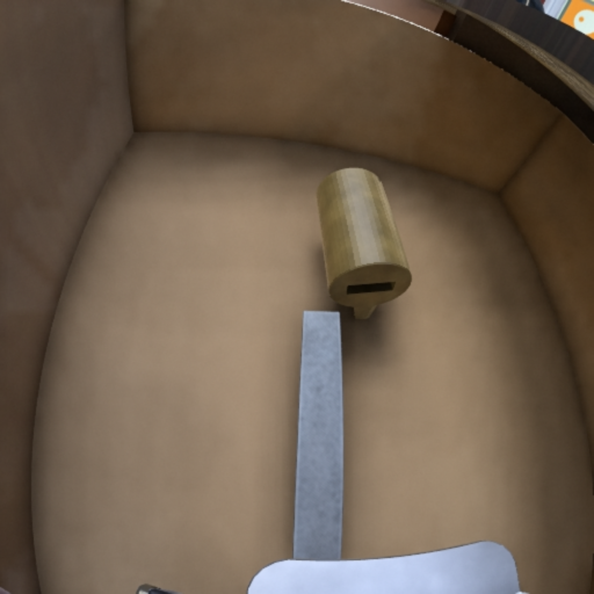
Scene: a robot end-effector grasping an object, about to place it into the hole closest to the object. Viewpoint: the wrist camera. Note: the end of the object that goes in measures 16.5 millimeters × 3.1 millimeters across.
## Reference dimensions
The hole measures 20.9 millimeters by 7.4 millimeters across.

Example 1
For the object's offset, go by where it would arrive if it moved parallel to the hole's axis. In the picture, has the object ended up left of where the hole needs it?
Yes
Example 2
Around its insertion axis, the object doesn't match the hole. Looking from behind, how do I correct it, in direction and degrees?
Counter-clockwise by 5°
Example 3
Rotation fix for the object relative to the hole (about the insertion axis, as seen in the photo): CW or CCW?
CCW
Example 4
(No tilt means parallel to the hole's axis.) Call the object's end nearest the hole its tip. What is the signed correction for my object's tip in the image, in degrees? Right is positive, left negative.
-5°
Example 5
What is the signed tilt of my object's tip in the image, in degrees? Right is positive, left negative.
5°
